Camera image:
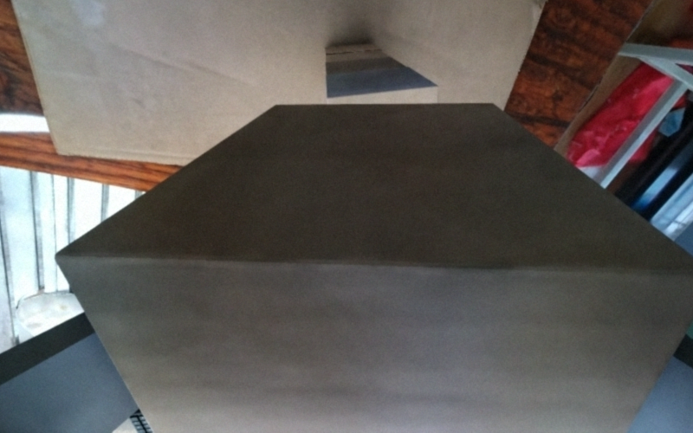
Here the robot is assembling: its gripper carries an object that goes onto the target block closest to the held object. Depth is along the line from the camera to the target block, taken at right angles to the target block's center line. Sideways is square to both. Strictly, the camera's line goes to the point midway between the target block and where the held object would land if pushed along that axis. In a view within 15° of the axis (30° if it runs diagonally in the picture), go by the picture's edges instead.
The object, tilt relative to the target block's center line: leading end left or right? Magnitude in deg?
right, 10°

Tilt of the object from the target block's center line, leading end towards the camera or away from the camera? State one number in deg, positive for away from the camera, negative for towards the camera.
7

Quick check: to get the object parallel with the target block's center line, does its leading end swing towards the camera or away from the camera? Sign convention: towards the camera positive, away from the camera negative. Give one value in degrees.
7

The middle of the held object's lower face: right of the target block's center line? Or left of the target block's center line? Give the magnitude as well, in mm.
left, 9.6 mm

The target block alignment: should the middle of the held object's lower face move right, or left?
right

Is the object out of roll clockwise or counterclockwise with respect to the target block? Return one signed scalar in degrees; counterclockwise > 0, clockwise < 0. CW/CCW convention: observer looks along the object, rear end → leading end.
-3

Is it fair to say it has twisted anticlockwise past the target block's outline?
No

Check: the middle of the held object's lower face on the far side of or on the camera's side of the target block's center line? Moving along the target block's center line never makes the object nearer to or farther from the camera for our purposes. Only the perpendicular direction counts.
camera's side

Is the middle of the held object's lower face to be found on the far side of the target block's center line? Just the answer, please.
no
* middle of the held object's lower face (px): (381, 199)
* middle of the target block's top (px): (386, 145)
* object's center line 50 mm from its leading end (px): (373, 370)
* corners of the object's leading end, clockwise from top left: (274, 103), (493, 102), (467, 276), (299, 270)
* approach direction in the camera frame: [-0.14, -0.43, 0.89]
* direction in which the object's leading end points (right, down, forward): [0.07, -0.40, 0.92]
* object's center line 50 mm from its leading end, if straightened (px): (438, 376)
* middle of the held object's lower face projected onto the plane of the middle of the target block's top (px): (357, 122)
